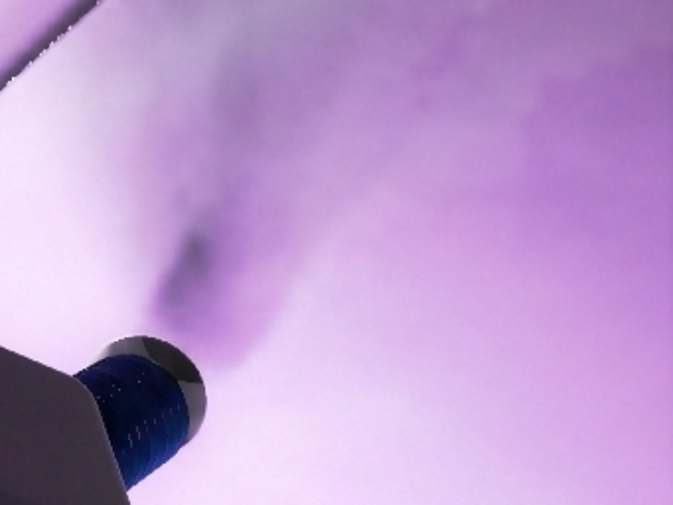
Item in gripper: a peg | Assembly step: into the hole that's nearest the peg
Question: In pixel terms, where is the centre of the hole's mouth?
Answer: [144, 396]
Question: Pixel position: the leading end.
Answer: [133, 410]
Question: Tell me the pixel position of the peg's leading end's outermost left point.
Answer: [79, 400]
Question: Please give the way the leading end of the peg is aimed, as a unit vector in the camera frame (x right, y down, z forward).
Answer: [0.46, -0.27, 0.85]
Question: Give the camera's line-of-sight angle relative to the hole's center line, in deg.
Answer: 28.4°
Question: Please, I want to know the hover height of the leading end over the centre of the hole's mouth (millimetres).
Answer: 7.1 mm
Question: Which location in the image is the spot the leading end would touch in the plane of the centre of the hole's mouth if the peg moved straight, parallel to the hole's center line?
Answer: [163, 371]
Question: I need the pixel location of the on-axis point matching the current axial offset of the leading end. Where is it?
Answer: [113, 436]
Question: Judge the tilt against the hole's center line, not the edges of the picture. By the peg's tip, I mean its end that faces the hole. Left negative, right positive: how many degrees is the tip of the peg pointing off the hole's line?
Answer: 6.9°
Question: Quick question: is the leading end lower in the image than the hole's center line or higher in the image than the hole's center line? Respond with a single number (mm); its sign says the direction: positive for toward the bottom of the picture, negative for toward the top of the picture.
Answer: -2.1
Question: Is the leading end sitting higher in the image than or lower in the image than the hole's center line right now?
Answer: Higher
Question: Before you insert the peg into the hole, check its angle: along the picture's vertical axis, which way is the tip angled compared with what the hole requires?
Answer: Down
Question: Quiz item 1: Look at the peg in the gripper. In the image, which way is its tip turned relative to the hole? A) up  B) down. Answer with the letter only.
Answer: B
